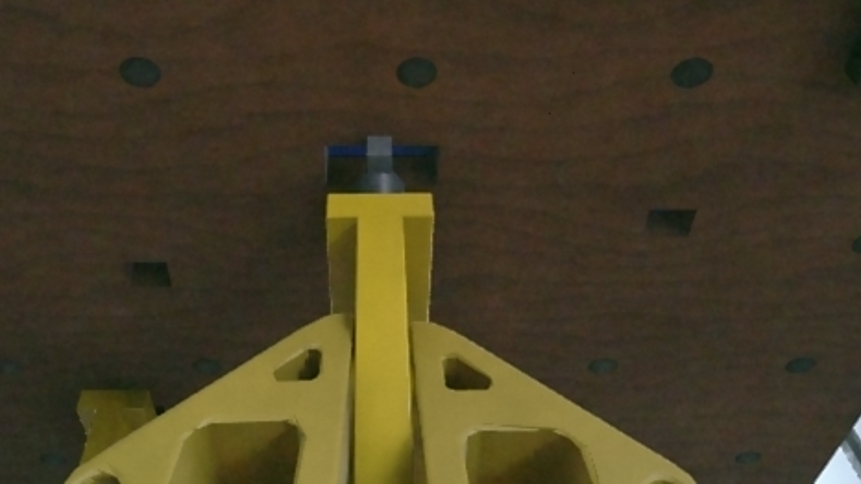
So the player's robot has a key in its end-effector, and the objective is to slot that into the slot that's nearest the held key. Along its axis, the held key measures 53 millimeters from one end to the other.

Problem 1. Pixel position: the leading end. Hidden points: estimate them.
(378, 171)

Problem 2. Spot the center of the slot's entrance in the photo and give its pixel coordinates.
(381, 165)

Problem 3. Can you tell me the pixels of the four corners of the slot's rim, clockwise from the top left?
(324, 146), (439, 146), (436, 184), (326, 184)

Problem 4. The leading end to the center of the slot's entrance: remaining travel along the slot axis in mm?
1 mm

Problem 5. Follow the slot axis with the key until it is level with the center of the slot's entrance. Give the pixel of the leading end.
(378, 166)

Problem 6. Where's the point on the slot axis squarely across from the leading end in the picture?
(381, 171)

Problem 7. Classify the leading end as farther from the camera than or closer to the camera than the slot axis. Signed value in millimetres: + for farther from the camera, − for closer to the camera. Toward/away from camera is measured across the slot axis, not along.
0

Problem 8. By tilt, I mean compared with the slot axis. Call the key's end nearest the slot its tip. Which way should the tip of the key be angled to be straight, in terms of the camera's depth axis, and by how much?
Toward the camera, 3°

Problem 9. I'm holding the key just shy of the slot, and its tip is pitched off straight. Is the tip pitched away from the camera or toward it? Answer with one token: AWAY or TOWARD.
AWAY
